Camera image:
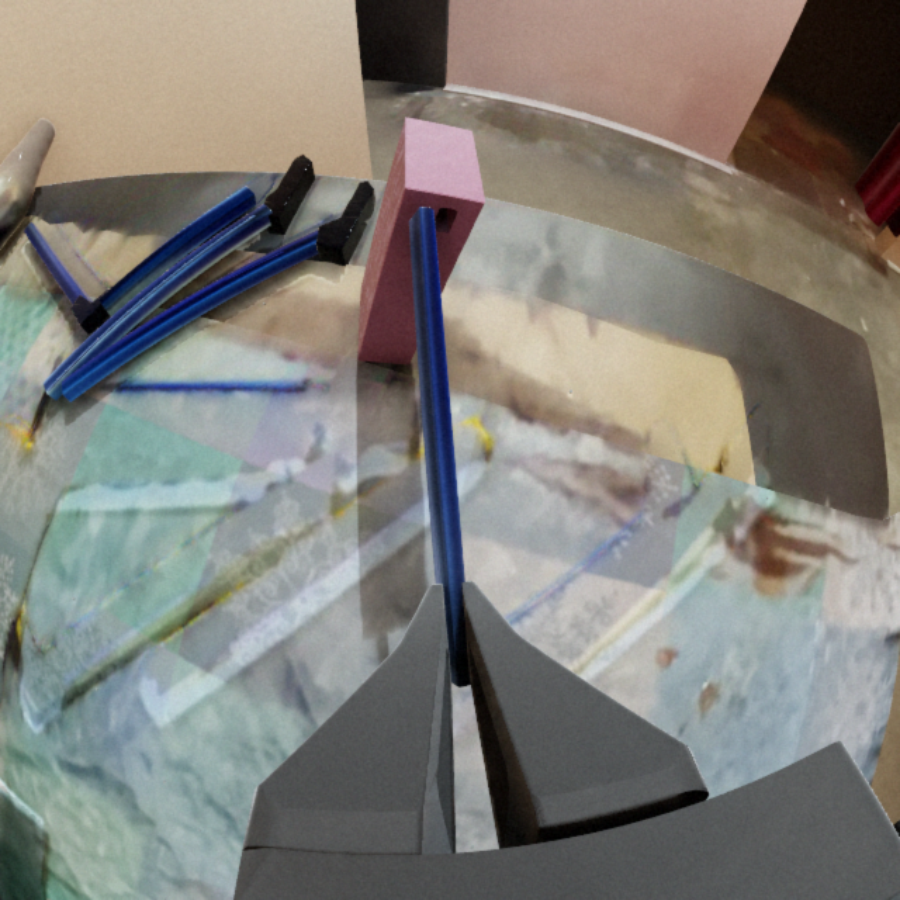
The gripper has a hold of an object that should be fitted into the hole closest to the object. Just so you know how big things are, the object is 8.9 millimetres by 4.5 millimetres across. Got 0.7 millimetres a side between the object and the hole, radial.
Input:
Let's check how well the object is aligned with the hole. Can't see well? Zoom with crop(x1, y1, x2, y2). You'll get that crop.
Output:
crop(310, 110, 530, 330)
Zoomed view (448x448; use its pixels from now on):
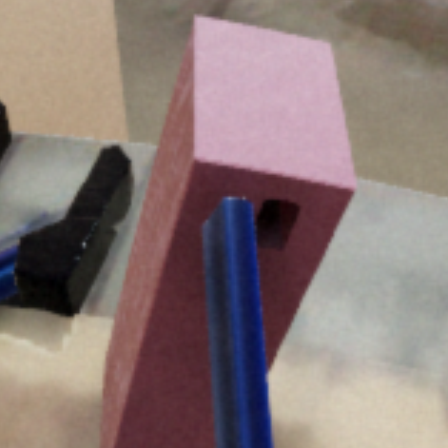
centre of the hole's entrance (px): [274, 224]
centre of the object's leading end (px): [227, 214]
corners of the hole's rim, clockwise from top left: [265, 196], [303, 204], [282, 250], [246, 244]
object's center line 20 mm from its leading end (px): [235, 334]
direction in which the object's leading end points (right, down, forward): [-0.08, -0.99, 0.10]
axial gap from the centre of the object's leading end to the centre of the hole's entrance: 4.5 mm
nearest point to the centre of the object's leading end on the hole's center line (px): [276, 244]
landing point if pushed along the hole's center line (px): [226, 194]
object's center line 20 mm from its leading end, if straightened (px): [230, 313]
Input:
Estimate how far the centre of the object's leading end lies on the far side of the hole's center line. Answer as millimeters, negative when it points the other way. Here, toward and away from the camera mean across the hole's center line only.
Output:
-6.7
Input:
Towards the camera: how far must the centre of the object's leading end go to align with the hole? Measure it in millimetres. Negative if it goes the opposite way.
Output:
-6.7
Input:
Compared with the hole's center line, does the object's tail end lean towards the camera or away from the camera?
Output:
away
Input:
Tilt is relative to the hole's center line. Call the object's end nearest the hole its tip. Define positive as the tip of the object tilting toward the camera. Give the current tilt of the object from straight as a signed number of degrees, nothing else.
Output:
14
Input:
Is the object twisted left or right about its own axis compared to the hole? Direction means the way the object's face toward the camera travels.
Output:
right
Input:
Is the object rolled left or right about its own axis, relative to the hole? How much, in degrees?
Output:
9 degrees right
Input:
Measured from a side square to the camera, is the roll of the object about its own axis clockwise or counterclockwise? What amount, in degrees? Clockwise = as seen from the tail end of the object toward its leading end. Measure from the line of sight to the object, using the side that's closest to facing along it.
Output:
26 degrees clockwise
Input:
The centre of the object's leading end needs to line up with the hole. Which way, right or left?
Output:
right
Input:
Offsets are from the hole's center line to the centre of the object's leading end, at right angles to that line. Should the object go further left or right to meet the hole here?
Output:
right
